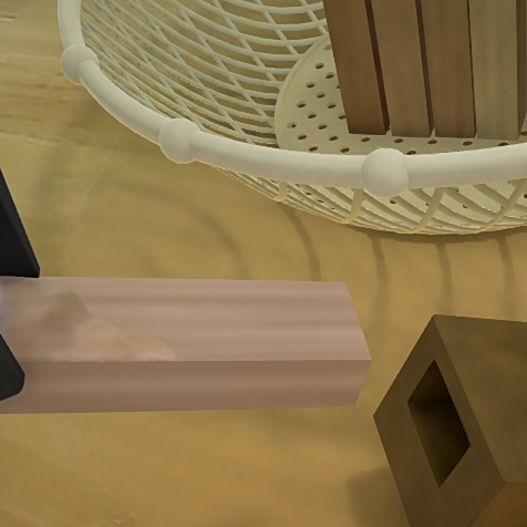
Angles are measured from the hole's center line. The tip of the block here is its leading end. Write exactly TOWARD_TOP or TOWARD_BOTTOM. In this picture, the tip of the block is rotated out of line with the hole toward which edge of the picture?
TOWARD_TOP

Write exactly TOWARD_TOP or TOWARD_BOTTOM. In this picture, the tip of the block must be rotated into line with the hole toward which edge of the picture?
TOWARD_BOTTOM

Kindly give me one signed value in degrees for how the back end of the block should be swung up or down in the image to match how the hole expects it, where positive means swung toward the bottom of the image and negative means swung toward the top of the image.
-4°

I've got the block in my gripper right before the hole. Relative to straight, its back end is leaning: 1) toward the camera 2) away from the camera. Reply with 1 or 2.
2

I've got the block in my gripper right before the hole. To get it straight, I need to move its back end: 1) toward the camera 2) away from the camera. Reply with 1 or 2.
1

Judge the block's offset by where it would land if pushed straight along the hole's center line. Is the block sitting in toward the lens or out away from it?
in

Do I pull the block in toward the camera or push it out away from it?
Push it out away from the camera, 4.6 mm.

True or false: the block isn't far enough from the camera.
True

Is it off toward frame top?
Yes

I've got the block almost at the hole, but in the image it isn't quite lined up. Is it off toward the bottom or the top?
top
